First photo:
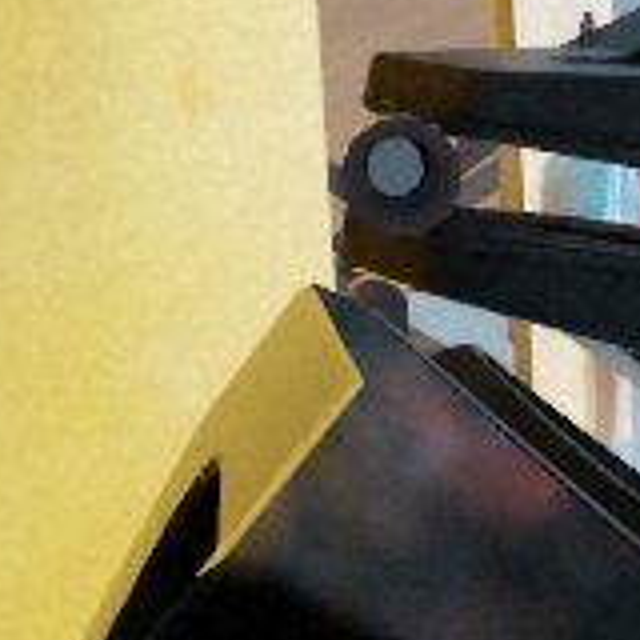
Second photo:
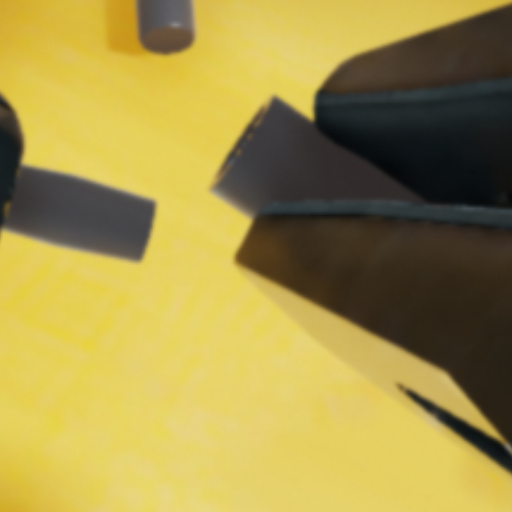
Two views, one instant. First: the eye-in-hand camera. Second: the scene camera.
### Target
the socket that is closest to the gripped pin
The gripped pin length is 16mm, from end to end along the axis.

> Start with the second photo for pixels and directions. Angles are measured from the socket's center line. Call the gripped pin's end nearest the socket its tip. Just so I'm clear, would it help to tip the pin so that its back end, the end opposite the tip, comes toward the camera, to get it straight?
No

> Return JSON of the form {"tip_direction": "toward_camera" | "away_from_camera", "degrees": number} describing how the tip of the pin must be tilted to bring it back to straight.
{"tip_direction": "toward_camera", "degrees": 5}

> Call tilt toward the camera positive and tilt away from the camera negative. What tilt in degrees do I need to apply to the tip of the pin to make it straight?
+5°

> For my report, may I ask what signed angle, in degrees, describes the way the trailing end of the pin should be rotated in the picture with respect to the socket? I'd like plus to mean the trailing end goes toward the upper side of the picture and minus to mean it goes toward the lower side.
+19°

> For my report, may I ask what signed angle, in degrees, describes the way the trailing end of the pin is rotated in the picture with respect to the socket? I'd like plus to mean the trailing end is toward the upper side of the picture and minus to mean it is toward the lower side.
-19°

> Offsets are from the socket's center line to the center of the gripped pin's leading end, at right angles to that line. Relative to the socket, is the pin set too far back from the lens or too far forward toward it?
Too far forward toward the lens, 2 mm.

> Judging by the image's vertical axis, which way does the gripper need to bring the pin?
Up

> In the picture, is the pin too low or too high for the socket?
It's too low in the picture.
